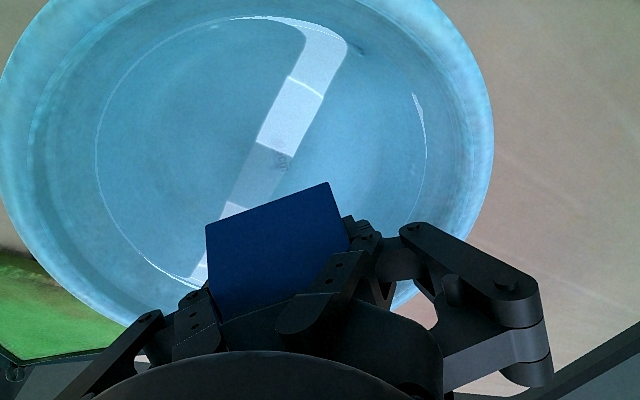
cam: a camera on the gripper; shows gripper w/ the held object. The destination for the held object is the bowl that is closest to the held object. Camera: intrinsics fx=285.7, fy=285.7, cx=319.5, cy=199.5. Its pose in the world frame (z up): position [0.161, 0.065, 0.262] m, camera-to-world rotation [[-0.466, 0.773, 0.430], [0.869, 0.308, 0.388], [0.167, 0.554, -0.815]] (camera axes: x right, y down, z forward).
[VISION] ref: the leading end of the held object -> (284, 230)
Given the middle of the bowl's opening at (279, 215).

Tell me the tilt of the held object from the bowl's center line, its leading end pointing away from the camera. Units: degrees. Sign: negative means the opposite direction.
-23
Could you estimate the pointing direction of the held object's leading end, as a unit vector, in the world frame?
[-0.29, -0.28, -0.92]
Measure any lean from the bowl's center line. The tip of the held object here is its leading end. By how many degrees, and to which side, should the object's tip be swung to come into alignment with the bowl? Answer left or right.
6 degrees, right
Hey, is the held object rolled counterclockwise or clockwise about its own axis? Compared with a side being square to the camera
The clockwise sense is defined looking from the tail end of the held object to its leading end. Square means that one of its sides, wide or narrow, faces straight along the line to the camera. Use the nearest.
counterclockwise
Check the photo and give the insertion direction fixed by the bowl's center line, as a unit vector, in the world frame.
[0.00, 0.00, -1.00]
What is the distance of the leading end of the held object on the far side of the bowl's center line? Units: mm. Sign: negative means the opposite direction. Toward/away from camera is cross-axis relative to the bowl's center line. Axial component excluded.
-2
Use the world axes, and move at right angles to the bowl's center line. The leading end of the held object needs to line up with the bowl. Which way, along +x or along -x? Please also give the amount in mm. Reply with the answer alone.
+x, 3 mm
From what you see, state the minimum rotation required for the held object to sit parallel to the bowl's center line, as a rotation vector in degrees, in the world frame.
[16, -17, 0]
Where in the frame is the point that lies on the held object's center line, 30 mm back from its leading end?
(296, 280)
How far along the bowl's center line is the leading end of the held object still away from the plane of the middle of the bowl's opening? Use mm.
16 mm
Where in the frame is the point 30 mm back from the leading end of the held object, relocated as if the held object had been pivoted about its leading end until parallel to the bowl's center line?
(288, 269)
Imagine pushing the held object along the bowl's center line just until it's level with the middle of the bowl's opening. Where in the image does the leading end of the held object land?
(283, 213)
